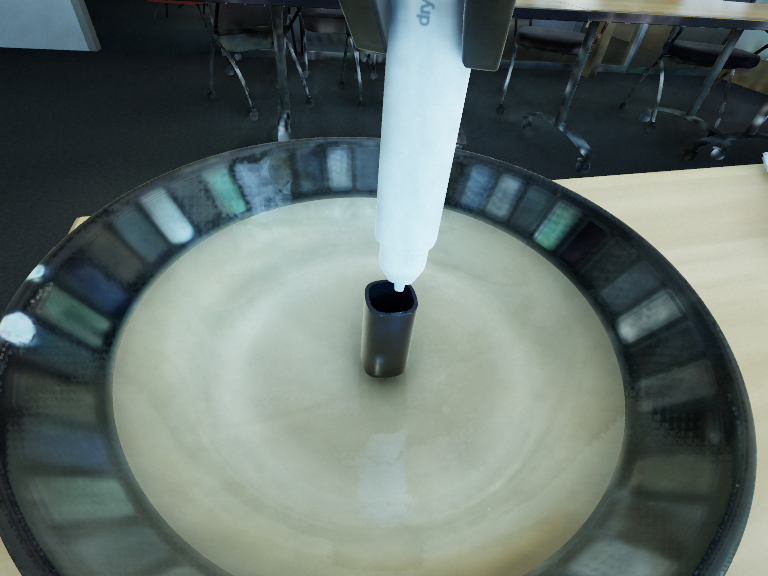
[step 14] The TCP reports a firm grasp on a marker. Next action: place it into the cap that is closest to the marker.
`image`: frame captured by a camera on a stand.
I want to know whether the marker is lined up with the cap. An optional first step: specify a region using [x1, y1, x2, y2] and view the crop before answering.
[300, 210, 450, 360]
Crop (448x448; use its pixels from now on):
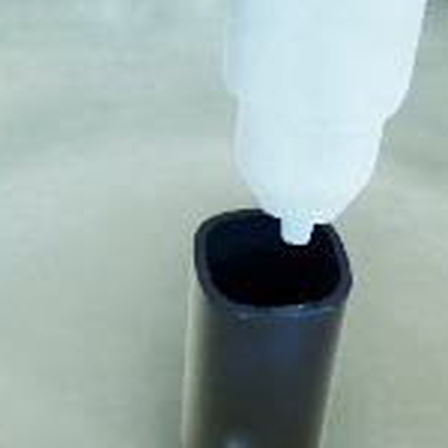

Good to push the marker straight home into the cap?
No. Swing the marker's top 4 degrees further from the camera, pivoting on its bottom. Shift the marker 2.4 mm to the left and 2.0 mm nearer to the camera. Then push it straight in.

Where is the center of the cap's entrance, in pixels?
x=271, y=259

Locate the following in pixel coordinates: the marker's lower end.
x=295, y=237

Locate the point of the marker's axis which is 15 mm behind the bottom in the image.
x=308, y=139

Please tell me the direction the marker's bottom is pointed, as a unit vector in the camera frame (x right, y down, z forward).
[-0.06, 0.69, 0.72]

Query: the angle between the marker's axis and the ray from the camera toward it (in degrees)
44 degrees

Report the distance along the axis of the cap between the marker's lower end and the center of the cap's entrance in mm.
1.8 mm

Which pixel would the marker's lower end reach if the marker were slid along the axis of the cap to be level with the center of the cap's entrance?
x=294, y=249

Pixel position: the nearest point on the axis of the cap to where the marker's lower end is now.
x=273, y=247
